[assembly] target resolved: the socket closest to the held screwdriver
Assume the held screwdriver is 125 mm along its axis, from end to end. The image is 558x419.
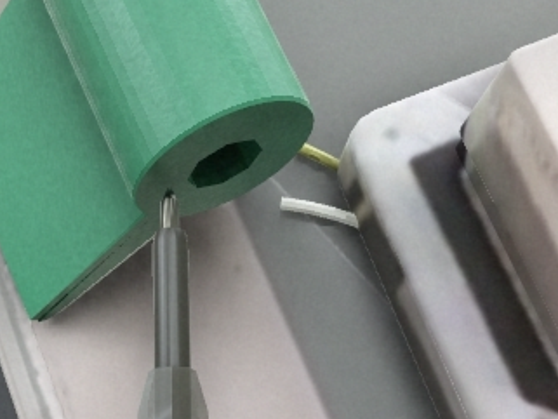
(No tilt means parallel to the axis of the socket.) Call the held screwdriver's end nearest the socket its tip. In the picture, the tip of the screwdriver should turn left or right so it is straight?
left

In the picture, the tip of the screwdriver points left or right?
right

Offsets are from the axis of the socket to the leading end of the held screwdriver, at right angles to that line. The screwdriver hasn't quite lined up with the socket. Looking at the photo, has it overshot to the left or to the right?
It has overshot to the left.

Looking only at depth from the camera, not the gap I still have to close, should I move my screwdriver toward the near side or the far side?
Toward the far side.

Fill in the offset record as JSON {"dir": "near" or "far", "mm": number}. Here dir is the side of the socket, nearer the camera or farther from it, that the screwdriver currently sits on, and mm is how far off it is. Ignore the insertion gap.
{"dir": "near", "mm": 3.7}

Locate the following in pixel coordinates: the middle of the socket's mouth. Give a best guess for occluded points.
(224, 164)

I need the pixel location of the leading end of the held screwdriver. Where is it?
(169, 184)

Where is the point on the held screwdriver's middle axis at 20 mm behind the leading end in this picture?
(171, 307)

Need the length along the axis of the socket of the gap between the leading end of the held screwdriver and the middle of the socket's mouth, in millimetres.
0.4

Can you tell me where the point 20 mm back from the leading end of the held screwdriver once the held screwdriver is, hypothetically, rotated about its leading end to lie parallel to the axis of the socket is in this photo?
(220, 297)

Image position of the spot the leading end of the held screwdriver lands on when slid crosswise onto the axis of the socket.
(225, 166)

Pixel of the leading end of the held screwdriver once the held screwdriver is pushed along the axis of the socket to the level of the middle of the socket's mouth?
(168, 182)
